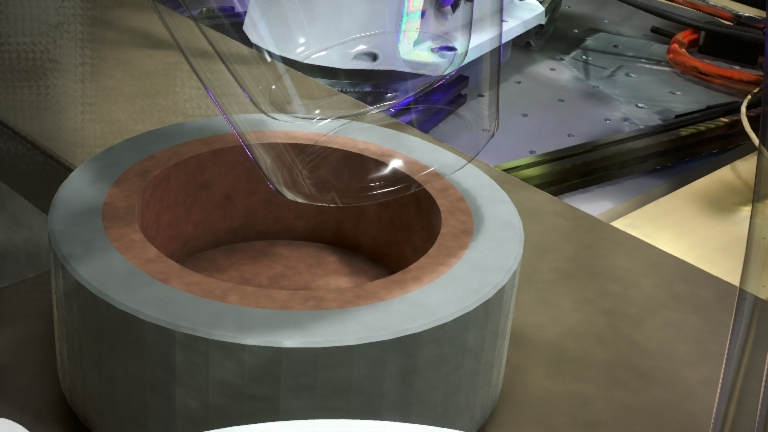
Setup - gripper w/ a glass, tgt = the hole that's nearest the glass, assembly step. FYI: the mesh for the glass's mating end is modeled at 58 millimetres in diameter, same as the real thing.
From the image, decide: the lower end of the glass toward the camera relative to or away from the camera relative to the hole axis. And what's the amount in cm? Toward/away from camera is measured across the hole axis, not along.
Away, 0.51 cm
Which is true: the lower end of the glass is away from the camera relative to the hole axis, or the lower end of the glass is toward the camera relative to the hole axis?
Away
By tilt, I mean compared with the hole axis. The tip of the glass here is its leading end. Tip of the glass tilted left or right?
Right
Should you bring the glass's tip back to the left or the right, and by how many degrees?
The left, 18°
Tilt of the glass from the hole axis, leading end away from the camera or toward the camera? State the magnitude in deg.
0°
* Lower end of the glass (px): (383, 150)
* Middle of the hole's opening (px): (290, 208)
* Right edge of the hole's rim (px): (442, 218)
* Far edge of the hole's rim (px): (299, 143)
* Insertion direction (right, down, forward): [-0.08, 0.87, 0.48]
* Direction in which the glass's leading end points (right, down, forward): [0.23, 0.85, 0.47]
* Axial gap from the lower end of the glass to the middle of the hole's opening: 1.15 cm
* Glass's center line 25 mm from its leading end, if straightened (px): (393, 30)
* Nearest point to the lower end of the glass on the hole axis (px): (292, 156)
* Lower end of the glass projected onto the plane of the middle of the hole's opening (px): (378, 202)
